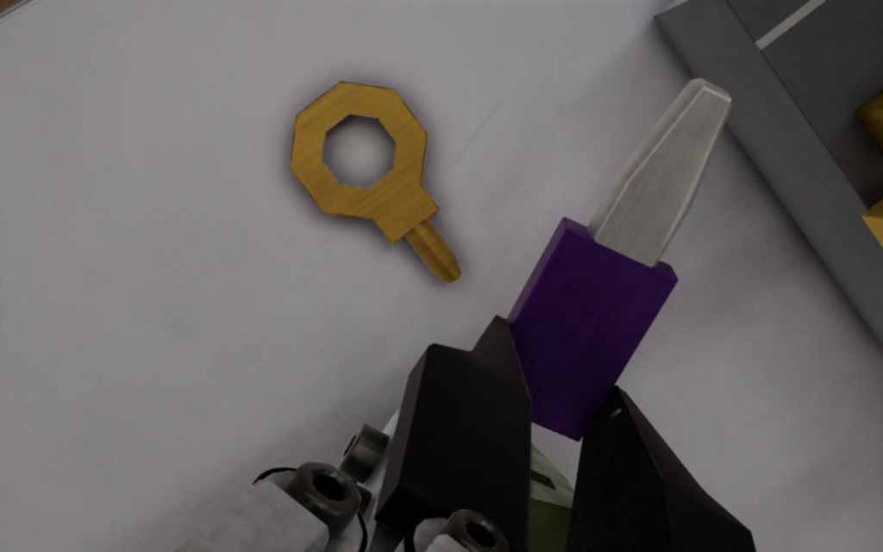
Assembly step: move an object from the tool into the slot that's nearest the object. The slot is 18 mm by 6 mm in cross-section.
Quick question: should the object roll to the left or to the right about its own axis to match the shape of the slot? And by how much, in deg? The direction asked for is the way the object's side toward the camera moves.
3 degrees left

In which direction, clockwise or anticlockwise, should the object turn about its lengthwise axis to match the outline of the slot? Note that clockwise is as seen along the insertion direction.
clockwise

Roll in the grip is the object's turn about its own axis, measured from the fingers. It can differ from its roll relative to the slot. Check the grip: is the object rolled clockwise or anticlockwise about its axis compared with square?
anticlockwise

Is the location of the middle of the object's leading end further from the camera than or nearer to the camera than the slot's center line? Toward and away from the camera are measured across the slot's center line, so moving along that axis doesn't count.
nearer

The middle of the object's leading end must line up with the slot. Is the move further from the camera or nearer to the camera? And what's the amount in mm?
4.1 mm further

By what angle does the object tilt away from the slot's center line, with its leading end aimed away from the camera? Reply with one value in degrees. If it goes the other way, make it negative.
15

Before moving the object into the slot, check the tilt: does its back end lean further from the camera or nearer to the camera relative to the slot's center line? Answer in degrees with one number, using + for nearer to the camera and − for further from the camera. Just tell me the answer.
15

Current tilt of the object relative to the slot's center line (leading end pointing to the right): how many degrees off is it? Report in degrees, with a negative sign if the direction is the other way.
-4
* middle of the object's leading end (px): (525, 412)
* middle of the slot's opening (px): (499, 460)
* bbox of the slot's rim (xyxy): [443, 430, 557, 490]
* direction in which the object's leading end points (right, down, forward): [-0.43, 0.83, 0.34]
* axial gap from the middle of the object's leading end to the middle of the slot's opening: 8.8 mm
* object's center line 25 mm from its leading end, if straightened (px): (602, 254)
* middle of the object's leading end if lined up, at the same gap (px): (525, 407)
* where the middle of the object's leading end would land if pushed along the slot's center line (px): (498, 466)
